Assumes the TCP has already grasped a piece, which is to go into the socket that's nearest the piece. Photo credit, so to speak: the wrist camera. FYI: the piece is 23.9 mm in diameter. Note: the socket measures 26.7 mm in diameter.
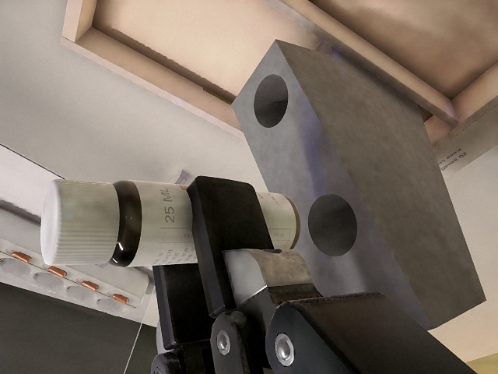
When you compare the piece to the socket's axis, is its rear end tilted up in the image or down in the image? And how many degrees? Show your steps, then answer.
Leading end at [280, 225]
50 mm back along its center line: [155, 223]
If it were straight, that would be at [153, 240]
The difference has a component of 16.6 px up in the image
At about 3.44 px/mm, that's 16.6 / 3.44 = 4.8 mm
Its rear end leans asin(4.8 / 50) = 6° that way, so its leading end points down in the image
Answer: Up, 6 degrees

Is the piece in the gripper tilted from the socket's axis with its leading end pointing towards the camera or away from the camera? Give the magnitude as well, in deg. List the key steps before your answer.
If it were straight, the piece would be seen about 48° from end-on
It's seen about 46° from end-on
Its rear end leans 48 - 46 = 2° towards the camera, so its leading end points away from the camera
Answer: Away, 2 degrees
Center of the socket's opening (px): [330, 225]
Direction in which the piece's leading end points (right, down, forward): [0.78, 0.08, 0.62]
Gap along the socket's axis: 29.6 mm
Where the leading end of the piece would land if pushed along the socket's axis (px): [331, 219]
